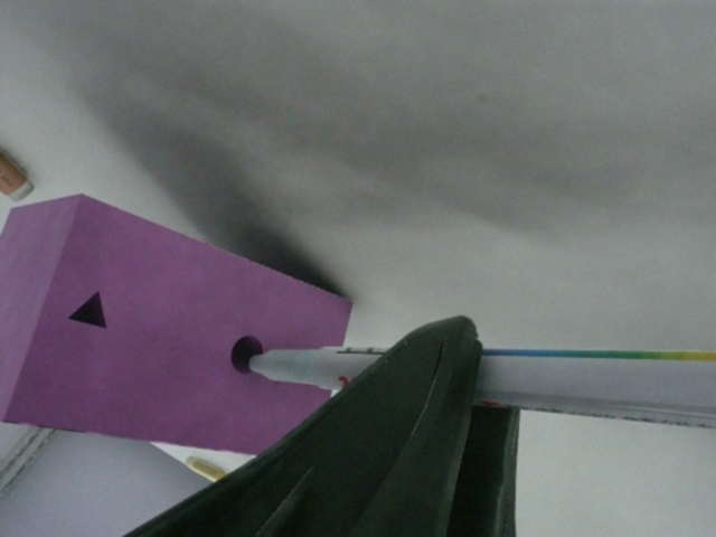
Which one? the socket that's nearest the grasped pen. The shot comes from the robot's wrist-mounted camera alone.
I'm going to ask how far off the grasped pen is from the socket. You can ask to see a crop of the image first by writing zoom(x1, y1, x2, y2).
zoom(200, 310, 330, 440)
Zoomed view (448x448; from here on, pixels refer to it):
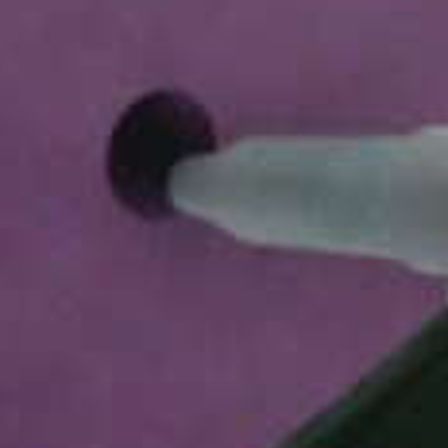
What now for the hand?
Swing the grasped pen's back end 5° toward the bottom of the picture, pivoting on its leading end. Shift the grasped pen 2 mm toward the top of the picture. Then slide it straight in.
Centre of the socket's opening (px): (162, 154)
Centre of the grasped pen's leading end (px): (162, 183)
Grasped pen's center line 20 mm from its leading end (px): (316, 192)
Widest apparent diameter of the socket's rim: 134 px
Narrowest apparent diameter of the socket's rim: 109 px
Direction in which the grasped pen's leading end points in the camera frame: [-0.70, 0.08, 0.71]
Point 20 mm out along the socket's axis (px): (316, 185)
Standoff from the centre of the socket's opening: 0 mm
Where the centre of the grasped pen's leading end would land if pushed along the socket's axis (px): (160, 183)
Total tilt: 5°
